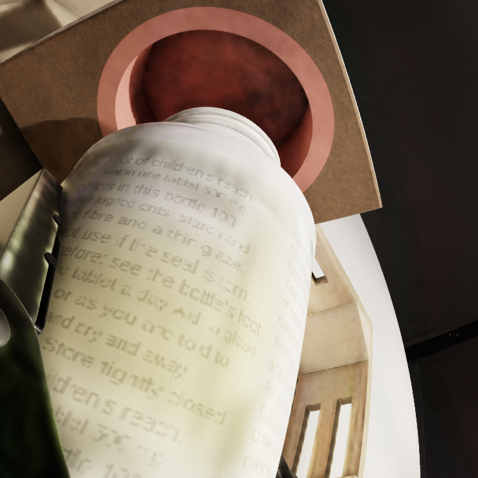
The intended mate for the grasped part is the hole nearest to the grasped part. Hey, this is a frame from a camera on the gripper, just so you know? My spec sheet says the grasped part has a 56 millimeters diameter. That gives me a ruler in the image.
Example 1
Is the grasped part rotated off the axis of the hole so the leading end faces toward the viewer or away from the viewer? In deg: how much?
3° toward

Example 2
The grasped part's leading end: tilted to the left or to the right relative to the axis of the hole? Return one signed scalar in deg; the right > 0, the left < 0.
2

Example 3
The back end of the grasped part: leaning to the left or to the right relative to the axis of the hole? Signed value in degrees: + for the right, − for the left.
-2

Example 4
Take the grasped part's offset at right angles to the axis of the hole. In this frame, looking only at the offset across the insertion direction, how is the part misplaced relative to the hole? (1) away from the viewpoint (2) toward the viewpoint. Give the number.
1

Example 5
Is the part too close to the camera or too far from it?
Too far

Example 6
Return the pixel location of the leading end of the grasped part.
(215, 162)

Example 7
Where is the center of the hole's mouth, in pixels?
(209, 128)

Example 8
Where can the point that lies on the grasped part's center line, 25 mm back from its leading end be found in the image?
(188, 229)

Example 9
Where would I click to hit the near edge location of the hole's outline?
(240, 35)

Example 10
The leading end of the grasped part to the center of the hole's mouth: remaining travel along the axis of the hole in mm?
8.1 mm

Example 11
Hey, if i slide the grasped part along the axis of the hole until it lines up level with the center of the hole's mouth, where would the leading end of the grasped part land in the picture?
(220, 146)

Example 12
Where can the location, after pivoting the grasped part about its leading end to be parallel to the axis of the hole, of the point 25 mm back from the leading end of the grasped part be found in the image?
(193, 226)

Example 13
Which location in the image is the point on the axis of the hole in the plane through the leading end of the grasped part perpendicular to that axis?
(203, 143)
